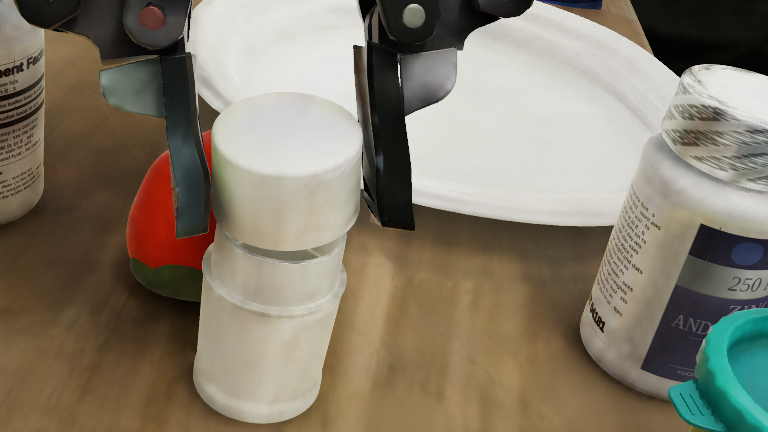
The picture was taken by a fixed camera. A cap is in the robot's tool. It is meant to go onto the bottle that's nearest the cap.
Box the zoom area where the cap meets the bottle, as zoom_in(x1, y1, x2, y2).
zoom_in(160, 70, 380, 290)
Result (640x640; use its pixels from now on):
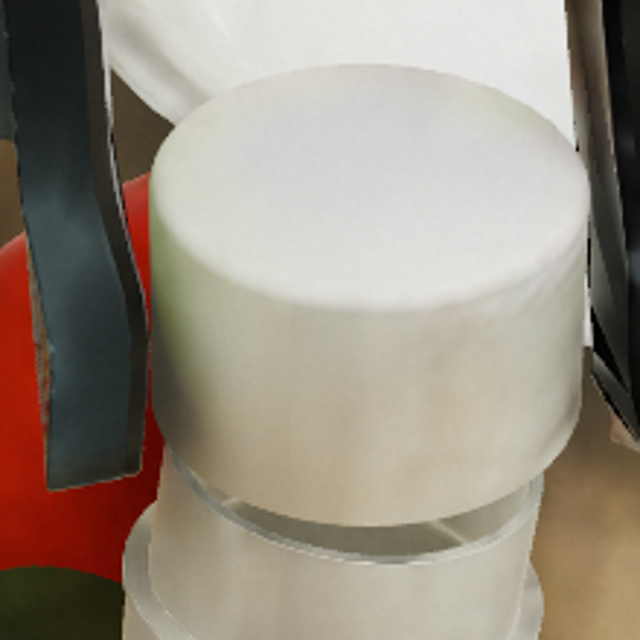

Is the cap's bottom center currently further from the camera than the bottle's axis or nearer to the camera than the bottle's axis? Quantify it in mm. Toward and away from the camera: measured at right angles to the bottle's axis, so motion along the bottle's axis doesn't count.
0.4 mm further
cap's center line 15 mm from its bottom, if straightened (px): [394, 217]
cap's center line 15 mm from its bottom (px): [369, 226]
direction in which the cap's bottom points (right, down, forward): [-0.07, 0.79, 0.61]
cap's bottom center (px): [367, 388]
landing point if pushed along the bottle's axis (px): [358, 446]

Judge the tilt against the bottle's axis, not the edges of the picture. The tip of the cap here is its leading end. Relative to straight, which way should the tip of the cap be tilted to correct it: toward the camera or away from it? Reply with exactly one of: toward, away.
toward

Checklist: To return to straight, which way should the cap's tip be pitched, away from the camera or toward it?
The tip should be pitched 6° toward the camera.

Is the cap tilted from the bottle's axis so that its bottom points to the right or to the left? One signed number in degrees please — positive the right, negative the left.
6
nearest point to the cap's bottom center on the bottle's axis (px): [366, 391]
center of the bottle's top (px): [357, 449]
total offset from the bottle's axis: 0.4 mm
